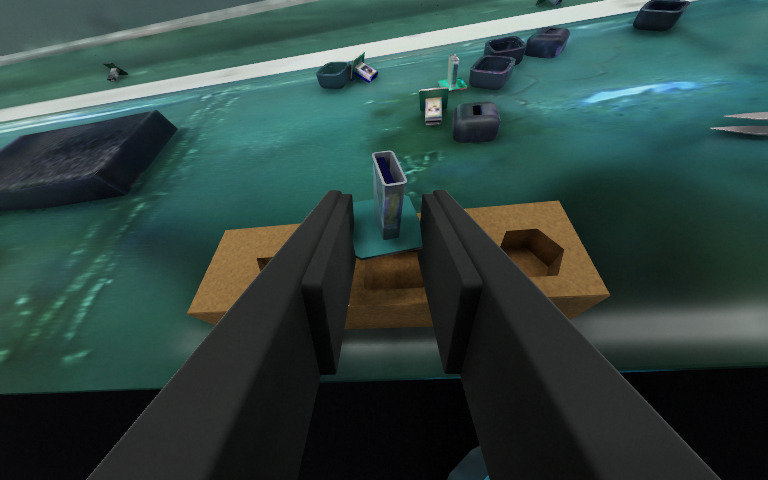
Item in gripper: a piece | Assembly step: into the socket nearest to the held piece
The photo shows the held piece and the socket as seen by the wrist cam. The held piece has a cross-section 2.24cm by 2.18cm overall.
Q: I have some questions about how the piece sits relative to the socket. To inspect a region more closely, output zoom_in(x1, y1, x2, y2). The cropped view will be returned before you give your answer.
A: zoom_in(300, 150, 480, 330)
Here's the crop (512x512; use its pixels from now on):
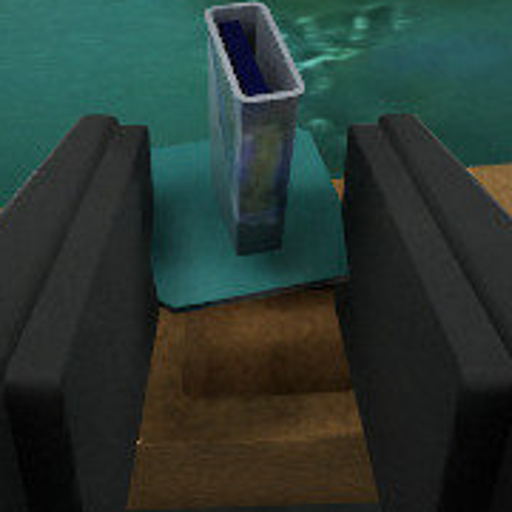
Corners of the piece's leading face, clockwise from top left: [128, 167], [304, 140], [367, 283], [162, 324]
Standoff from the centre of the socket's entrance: 22 mm
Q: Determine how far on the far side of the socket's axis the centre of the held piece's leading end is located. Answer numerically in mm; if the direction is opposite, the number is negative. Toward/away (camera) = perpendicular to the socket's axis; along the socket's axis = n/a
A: 0
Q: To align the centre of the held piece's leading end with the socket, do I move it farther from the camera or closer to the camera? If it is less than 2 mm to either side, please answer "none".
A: none
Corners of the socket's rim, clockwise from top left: [189, 250], [345, 238], [360, 391], [181, 400]
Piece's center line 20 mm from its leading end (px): [247, 76]
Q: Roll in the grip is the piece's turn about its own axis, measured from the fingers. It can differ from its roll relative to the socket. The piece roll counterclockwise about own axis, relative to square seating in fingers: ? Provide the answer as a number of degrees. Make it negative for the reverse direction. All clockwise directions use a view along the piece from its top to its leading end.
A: 14
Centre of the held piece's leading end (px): [241, 222]
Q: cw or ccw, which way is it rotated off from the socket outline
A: ccw
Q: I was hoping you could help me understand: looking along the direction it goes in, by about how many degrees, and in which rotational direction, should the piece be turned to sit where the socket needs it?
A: 15° clockwise
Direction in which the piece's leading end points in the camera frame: [-0.02, 0.61, 0.79]
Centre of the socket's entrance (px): [267, 314]
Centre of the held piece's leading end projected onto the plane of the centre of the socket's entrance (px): [263, 316]
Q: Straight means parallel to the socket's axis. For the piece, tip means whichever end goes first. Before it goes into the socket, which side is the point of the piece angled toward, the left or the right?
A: It's angled toward the left.
